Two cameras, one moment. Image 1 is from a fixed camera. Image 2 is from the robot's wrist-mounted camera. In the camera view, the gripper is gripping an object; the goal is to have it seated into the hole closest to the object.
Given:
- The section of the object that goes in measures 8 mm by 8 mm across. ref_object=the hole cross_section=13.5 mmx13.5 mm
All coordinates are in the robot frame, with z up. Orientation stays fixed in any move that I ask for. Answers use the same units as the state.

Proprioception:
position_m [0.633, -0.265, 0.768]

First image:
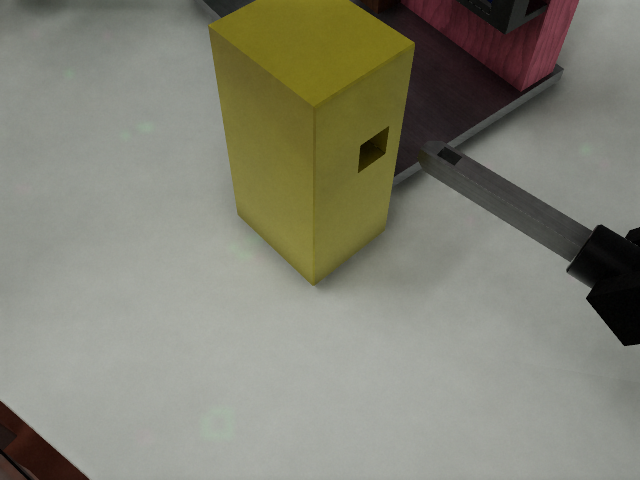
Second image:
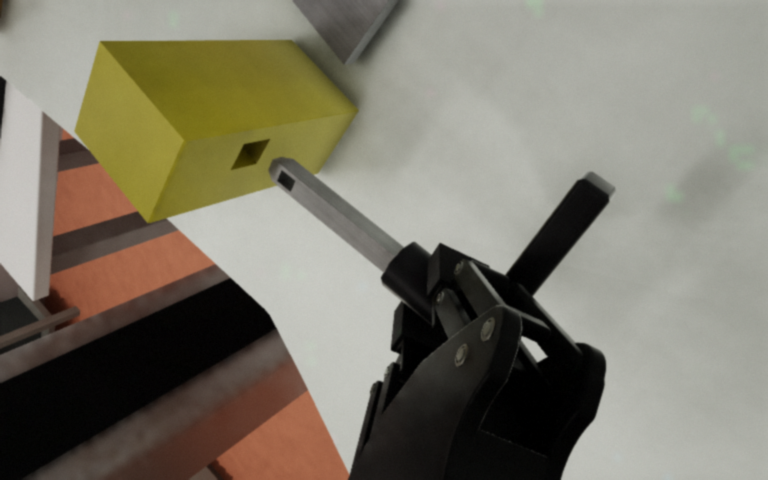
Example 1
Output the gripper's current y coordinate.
-0.265

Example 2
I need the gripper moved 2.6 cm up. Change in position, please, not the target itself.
[0.000, 0.000, 0.026]
